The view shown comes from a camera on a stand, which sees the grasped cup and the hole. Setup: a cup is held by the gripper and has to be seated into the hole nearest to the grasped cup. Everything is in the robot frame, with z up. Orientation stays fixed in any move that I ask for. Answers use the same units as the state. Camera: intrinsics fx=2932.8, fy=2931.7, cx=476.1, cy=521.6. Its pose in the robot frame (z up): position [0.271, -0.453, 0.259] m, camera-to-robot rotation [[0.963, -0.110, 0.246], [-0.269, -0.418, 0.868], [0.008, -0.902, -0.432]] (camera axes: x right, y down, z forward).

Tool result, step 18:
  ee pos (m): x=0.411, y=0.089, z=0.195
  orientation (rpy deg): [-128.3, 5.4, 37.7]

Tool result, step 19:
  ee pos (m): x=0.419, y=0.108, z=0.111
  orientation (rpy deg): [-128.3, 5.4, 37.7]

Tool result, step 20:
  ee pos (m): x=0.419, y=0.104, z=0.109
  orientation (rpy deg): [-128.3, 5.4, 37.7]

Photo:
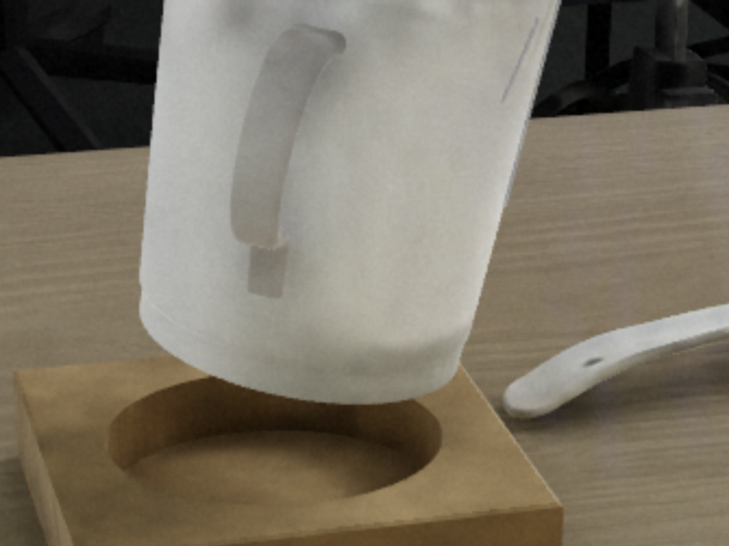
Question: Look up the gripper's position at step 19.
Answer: x=0.419, y=0.108, z=0.111
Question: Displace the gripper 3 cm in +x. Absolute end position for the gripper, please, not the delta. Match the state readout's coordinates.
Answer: x=0.449, y=0.104, z=0.109
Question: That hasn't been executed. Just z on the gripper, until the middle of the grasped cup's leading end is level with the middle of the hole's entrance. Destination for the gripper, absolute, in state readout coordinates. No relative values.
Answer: x=0.419, y=0.104, z=0.090
